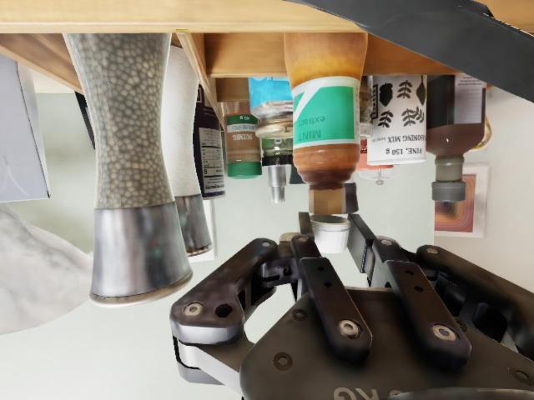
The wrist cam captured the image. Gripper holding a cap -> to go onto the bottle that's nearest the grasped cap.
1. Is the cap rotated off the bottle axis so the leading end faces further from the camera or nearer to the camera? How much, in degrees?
Nearer, 1 degree
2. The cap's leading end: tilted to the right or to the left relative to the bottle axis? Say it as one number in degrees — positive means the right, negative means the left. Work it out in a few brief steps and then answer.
Leading end at (327, 218)
10 mm back along its center line: (326, 233)
If it were straight, that would be at (327, 233)
The difference has a component of 1.5 px to the left
At about 1.52 px/mm, that's 1.5 / 1.52 = 1.0 mm
Its rear end leans asin(1.0 / 10) = 6° that way, so its leading end points to the right
=> 6
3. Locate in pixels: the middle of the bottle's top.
(327, 211)
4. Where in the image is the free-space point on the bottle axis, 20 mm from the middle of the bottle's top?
(327, 240)
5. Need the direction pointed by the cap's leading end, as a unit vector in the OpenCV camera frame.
[0.04, -0.99, -0.15]
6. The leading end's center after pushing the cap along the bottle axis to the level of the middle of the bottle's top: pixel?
(327, 213)
